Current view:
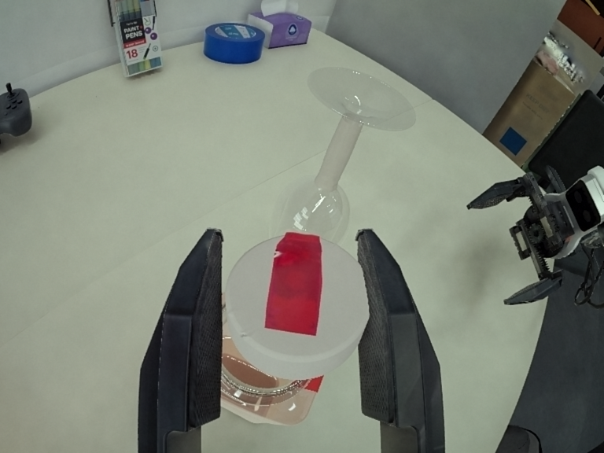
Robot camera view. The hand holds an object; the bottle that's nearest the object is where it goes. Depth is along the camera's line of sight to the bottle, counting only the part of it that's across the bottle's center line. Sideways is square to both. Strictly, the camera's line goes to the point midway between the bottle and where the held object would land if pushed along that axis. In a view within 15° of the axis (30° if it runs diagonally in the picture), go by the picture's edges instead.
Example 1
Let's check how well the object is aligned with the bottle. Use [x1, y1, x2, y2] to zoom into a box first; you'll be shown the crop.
[140, 213, 380, 453]
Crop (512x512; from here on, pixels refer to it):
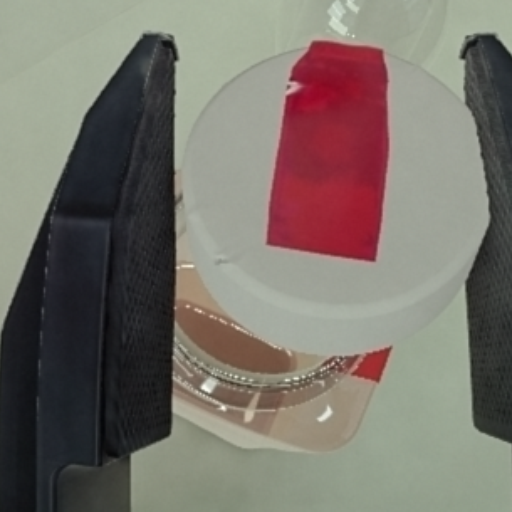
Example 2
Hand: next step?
Tilt the object's back end 11° right, pivoting on its lower end. Shift the object 4.1 mm left and 8.1 mm closer to the camera. Then guide it straight on.
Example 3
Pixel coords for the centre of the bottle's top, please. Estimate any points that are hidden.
(269, 265)
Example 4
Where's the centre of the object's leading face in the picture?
(334, 214)
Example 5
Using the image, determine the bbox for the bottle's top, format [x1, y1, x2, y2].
[147, 156, 386, 385]
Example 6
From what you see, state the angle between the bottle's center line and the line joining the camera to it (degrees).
17
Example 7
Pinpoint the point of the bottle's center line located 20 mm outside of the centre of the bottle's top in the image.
(292, 221)
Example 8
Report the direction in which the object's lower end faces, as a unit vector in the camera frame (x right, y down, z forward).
[-0.06, 0.66, 0.75]
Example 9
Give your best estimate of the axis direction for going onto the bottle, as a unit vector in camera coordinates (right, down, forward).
[-0.24, 0.58, 0.78]
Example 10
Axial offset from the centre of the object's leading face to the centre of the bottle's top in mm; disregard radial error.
9.8 mm
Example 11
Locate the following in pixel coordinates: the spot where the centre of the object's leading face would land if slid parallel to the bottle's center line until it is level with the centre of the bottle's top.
(319, 236)
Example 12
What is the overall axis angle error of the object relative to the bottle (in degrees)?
11
